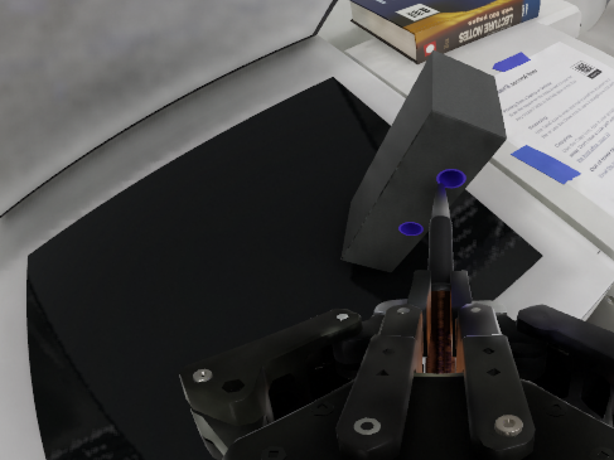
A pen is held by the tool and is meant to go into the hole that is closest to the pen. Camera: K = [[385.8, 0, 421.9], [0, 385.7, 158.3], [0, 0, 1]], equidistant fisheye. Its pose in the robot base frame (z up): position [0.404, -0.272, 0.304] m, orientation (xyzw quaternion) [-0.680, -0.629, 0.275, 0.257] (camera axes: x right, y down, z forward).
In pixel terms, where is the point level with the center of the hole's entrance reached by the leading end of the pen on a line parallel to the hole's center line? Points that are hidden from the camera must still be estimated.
(440, 181)
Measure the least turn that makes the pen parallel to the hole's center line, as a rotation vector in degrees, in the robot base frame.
[-1, -10, 0]
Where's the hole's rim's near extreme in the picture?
(451, 170)
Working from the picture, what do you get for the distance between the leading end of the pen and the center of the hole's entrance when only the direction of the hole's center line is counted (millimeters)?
2.3 mm
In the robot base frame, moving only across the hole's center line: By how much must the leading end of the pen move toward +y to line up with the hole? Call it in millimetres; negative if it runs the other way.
5.2
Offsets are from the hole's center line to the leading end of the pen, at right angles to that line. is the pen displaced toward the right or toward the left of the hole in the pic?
toward the left
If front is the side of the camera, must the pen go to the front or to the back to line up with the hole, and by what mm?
To the front, 1.8 mm.
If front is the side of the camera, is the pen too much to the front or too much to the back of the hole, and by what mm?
Too much to the back, 1.8 mm.
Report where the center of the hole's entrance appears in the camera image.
(451, 178)
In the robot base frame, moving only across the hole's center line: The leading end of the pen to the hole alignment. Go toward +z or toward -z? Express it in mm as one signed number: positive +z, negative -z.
1.8
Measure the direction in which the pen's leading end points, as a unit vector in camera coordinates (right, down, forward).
[0.02, -0.83, 0.56]
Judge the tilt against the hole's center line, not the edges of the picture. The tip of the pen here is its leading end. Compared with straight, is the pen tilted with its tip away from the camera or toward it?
It's tilted with its tip toward the camera.
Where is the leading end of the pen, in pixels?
(440, 184)
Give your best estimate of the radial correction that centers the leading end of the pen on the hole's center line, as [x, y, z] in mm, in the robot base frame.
[0.5, 5.2, 1.8]
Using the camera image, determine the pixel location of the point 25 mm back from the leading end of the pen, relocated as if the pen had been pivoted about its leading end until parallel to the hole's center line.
(440, 227)
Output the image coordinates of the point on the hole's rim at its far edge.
(451, 186)
